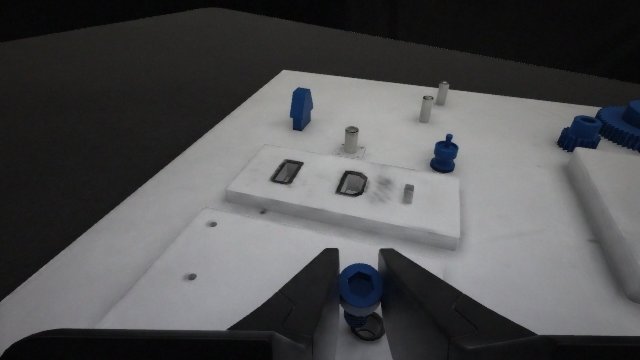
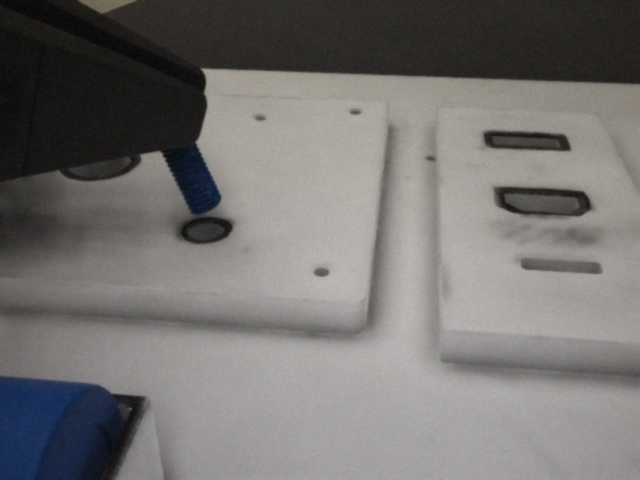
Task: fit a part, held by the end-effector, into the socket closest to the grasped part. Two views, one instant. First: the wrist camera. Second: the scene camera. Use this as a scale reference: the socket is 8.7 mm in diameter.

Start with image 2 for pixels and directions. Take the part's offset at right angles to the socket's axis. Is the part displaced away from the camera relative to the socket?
Yes
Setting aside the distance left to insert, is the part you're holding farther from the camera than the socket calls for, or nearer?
Farther
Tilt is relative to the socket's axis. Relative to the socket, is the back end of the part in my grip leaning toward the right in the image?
No
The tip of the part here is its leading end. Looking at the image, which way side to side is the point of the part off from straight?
Right
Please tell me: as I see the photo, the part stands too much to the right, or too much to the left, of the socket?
Too much to the right
